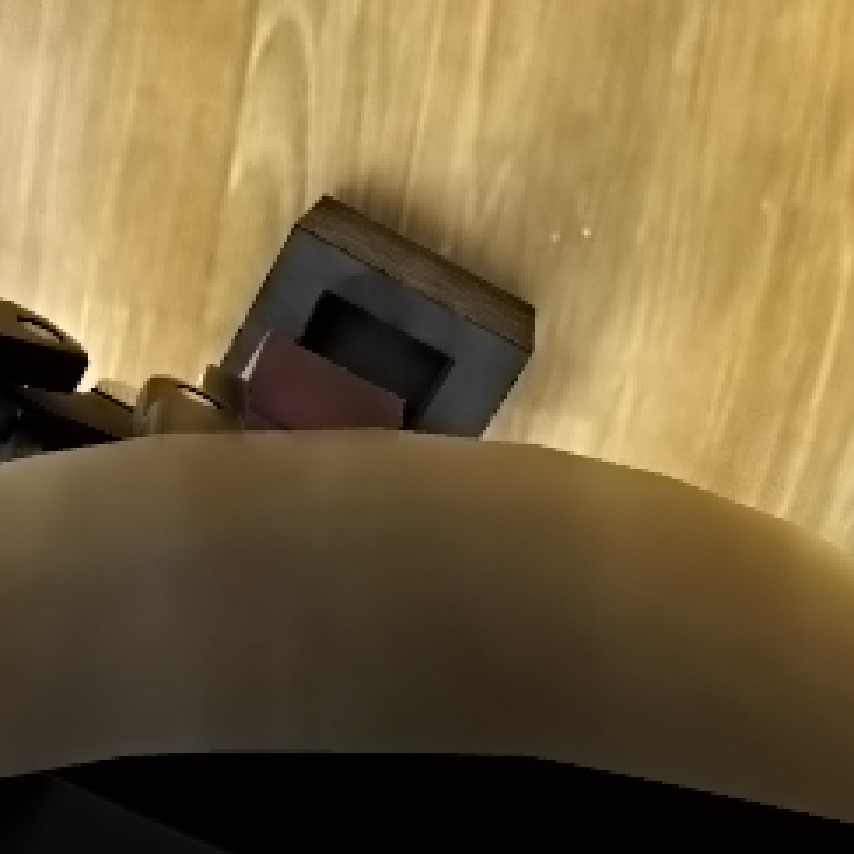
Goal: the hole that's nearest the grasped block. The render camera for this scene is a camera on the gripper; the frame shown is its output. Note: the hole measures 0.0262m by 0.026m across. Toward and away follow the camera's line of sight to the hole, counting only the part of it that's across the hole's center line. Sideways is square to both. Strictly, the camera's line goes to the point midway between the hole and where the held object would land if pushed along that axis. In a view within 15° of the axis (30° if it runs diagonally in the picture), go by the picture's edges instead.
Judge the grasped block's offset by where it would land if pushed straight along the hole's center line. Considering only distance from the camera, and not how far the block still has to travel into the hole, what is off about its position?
It is too far from the camera
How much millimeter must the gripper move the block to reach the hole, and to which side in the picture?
5.2 mm to the right
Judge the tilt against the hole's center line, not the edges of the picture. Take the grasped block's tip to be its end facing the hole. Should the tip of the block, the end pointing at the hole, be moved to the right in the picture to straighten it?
Yes
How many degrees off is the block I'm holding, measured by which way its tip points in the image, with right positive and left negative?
-6.7°
